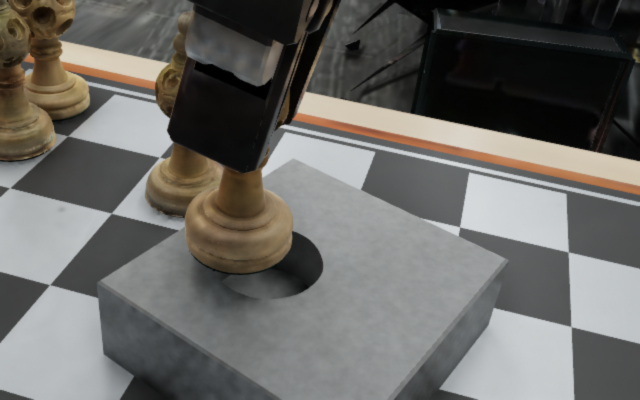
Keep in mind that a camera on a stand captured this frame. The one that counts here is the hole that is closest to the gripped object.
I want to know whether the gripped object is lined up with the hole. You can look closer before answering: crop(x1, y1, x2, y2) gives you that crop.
crop(40, 50, 390, 400)
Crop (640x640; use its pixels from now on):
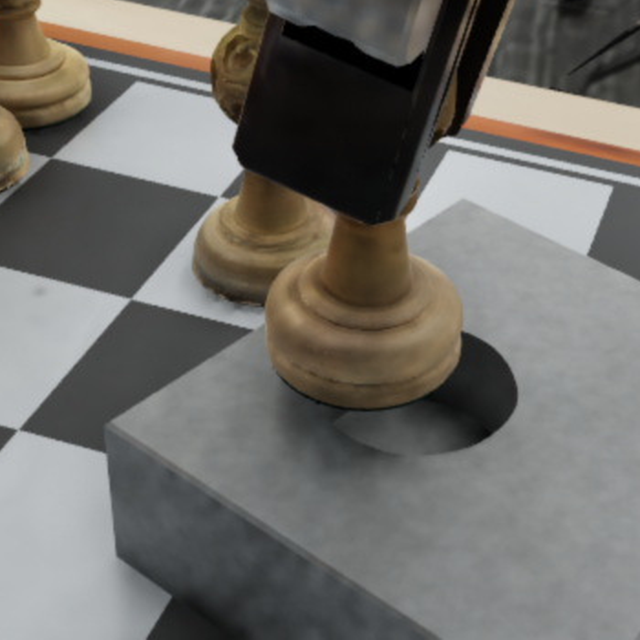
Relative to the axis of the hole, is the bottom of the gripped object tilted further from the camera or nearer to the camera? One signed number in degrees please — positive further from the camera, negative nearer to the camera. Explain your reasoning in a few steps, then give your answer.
If it were straight, the gripped object would be seen about 51° from end-on
It's seen about 52° from end-on
Its upper end leans 52 - 51 = 1° further from the camera, so its bottom points nearer to the camera
So: -1
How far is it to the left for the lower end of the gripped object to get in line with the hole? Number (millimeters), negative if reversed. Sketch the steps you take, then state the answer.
Bottom at [362, 349], hole at [414, 383]
Gap along the axis ≈ 8.1 mm
Pushed straight in, it lands at [360, 392]
Its miss has a component of 53.7 px to the left
Scale that way ≈ 6.71 px/mm
Offset = 53.7 / 6.71 = 8.0 mm
So: -8.0
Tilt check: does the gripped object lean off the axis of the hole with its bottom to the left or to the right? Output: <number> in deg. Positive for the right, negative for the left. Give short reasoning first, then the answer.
Bottom at [362, 349]
10 mm back along its center line: [366, 293]
If it were straight, that would be at [365, 293]
The difference has a component of 0.8 px to the right
At about 7.14 px/mm, that's 0.8 / 7.14 = 0.1 mm
Its upper end leans asin(0.1 / 10) = 1° that way, so its bottom points to the left
So: -1
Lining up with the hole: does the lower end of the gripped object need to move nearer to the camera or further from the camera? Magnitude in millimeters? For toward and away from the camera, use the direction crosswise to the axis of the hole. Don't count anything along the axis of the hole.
Further, 2.7 mm
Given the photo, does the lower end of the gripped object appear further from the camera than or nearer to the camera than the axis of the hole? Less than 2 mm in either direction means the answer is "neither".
Nearer
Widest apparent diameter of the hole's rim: 206 px
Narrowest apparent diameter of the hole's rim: 134 px
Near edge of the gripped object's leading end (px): [356, 413]
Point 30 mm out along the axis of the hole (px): [427, 216]
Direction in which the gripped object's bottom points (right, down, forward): [-0.11, 0.82, 0.56]
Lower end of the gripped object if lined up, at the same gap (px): [418, 341]
